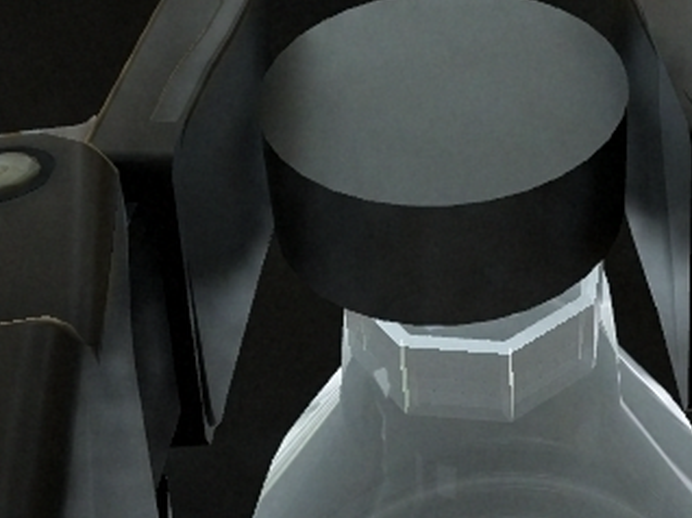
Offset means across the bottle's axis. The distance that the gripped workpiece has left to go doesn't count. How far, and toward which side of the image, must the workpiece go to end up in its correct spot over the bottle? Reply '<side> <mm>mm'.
right 2mm
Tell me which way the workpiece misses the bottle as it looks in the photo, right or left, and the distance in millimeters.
Left, 2 millimeters
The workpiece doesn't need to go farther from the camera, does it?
Yes, it does.
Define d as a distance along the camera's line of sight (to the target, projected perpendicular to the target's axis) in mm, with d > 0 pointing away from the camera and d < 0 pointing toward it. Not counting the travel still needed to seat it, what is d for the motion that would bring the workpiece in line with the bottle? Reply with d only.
4
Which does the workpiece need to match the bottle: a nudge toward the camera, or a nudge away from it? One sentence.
It needs a nudge away from the camera.
